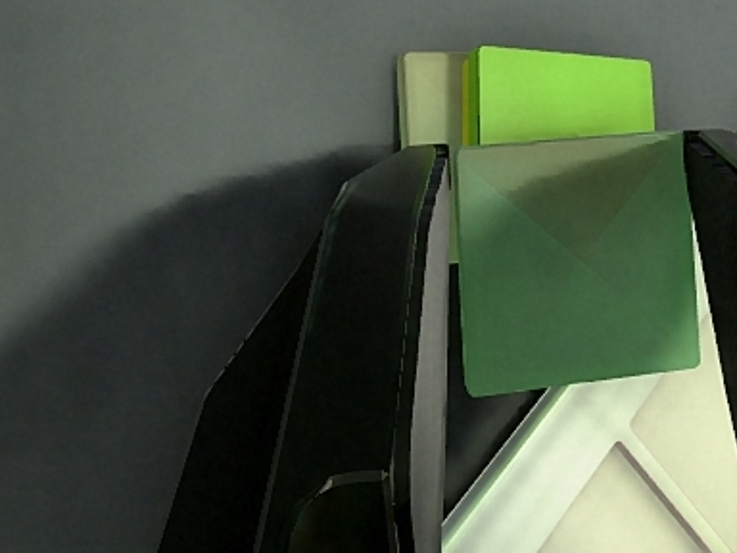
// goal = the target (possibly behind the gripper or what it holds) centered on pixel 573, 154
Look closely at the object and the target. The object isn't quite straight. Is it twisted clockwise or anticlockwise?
anticlockwise
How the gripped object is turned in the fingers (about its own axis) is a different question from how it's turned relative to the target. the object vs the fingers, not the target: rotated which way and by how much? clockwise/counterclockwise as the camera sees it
counterclockwise, 3°
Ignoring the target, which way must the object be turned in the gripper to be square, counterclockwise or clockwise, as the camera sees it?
It must be turned clockwise in the gripper.
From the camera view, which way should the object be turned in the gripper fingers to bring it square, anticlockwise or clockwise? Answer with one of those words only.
clockwise
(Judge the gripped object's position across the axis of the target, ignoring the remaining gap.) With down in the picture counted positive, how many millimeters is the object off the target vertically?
11.7 mm
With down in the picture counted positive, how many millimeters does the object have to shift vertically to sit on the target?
-11.7 mm
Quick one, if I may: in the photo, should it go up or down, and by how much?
Up, 11.7 mm
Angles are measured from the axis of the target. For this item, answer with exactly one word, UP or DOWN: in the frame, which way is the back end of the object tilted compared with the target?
DOWN
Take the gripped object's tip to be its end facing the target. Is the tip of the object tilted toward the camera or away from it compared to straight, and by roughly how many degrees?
Away from the camera, 19°
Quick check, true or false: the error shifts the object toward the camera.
True
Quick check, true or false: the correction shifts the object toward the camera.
False
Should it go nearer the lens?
No
